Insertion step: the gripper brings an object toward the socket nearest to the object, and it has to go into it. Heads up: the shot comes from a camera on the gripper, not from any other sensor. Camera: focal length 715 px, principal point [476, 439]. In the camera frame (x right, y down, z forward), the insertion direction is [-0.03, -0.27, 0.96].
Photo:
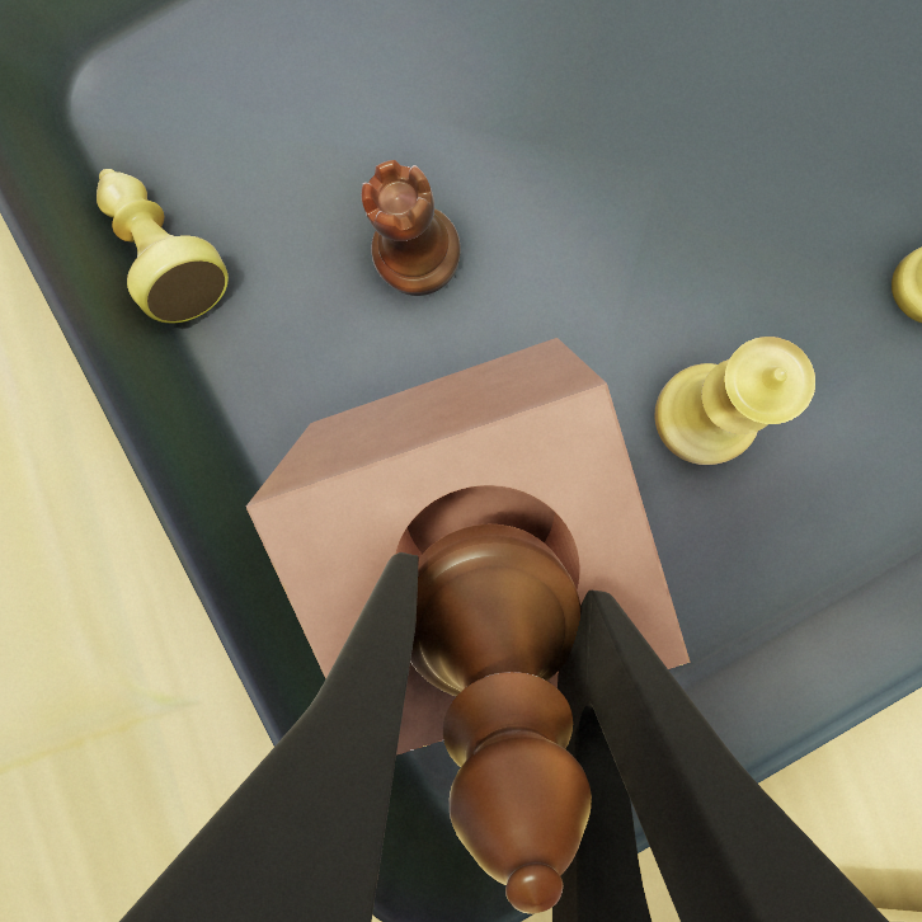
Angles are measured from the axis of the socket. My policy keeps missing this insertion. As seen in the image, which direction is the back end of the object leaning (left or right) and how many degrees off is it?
Right, 2 degrees

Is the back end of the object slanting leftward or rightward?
It slants rightward.

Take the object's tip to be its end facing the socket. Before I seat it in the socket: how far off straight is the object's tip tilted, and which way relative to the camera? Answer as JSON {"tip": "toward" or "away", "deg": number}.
{"tip": "toward", "deg": 2}

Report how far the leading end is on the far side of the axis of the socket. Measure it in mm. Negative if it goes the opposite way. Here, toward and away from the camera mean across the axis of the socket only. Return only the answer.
2

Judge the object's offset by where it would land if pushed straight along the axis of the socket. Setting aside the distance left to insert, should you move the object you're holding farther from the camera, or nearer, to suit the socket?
Nearer

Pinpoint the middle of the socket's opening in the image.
[486, 573]

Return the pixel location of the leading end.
[486, 596]

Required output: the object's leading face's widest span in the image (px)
164

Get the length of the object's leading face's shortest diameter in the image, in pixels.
145

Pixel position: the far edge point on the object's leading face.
[493, 666]

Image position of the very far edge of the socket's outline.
[494, 656]

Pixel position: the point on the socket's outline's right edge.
[579, 564]

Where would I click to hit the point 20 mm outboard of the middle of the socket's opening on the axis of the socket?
[494, 645]

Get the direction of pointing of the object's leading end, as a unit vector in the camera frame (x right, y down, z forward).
[-0.07, -0.30, 0.95]

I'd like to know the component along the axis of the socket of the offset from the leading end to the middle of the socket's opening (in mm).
3

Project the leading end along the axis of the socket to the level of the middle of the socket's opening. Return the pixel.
[485, 586]
